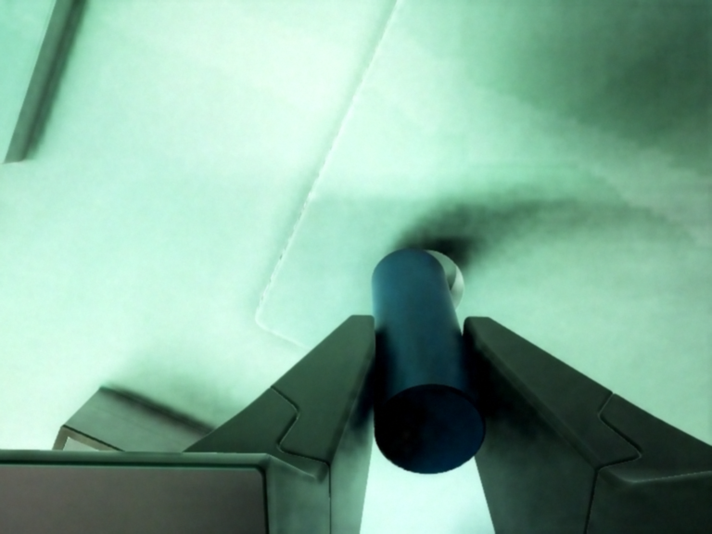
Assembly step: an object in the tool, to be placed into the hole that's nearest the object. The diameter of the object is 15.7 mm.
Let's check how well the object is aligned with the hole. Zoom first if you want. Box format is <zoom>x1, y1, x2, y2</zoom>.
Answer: <zoom>290, 170, 580, 460</zoom>
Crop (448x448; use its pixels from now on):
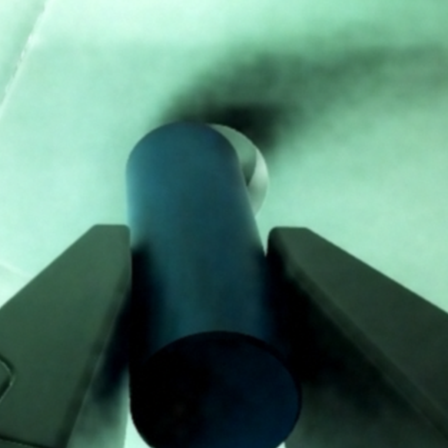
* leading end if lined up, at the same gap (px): (208, 191)
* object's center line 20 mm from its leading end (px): (193, 247)
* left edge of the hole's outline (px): (147, 192)
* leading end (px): (182, 173)
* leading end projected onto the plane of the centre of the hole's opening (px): (181, 165)
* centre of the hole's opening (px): (206, 182)
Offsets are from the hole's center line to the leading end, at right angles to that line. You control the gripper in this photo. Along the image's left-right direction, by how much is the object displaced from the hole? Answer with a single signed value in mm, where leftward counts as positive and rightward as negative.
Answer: +3.1 mm
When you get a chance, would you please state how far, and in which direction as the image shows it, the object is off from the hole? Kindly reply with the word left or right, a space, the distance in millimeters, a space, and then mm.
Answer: left 3.1 mm
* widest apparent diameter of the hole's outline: 120 px
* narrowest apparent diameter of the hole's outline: 114 px
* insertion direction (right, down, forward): [0.04, -0.25, 0.97]
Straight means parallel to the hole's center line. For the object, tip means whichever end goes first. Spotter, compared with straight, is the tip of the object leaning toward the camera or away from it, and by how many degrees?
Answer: Toward the camera, 10.0°
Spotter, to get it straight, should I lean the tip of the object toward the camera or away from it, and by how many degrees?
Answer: Away from the camera, 10.0°
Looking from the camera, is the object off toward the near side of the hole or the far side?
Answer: Near side
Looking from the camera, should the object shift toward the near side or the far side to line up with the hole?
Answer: Far side
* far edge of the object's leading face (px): (191, 223)
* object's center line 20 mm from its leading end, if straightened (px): (188, 220)
